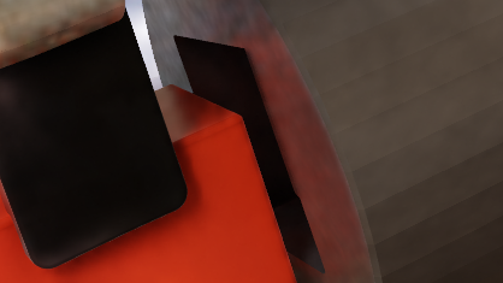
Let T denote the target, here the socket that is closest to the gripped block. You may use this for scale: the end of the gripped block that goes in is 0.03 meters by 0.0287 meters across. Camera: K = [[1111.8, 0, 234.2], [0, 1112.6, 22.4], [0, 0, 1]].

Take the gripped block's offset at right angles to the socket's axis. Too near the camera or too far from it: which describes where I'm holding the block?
Too far from it.
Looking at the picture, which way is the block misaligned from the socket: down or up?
Down
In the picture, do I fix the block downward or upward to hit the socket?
Fix it upward in the picture.
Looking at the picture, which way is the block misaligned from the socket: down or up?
Down
